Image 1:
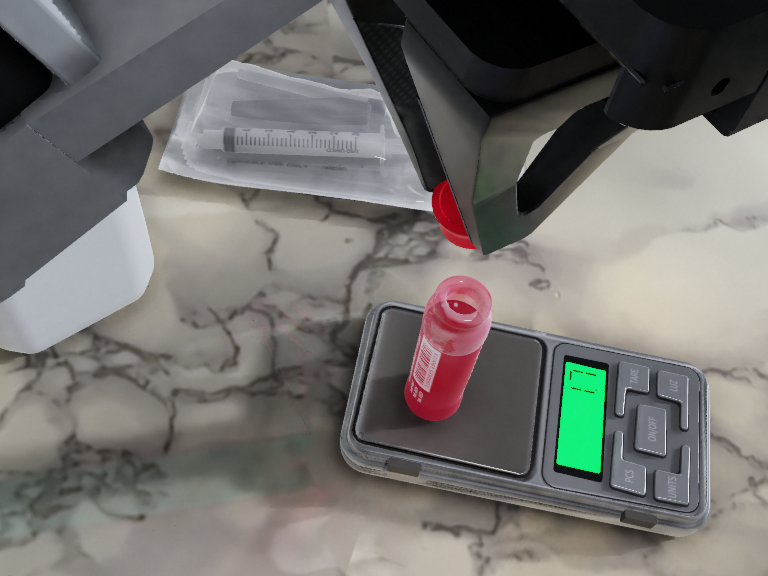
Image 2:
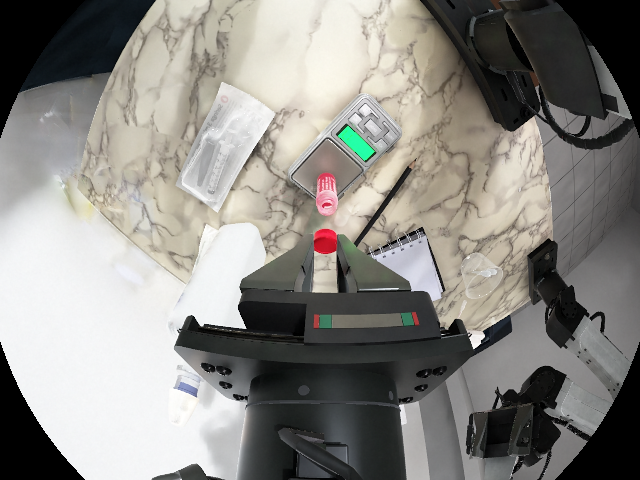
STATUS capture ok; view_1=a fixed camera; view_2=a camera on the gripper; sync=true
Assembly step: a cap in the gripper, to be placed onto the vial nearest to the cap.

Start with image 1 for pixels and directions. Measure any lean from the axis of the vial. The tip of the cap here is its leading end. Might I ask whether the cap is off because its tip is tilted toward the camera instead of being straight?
No
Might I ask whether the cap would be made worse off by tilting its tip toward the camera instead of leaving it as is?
No
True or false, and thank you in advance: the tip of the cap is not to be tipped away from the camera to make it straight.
True
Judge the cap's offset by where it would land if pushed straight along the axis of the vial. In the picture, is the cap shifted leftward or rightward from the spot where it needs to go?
It's shifted leftward.
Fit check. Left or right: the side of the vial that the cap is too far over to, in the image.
Left
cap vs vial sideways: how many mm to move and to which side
3.5 mm, right
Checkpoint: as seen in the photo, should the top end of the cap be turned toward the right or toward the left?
right
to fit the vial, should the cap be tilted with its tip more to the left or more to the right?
left
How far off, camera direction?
1.5 mm too close to the camera.
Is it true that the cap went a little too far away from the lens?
No
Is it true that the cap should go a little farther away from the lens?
Yes
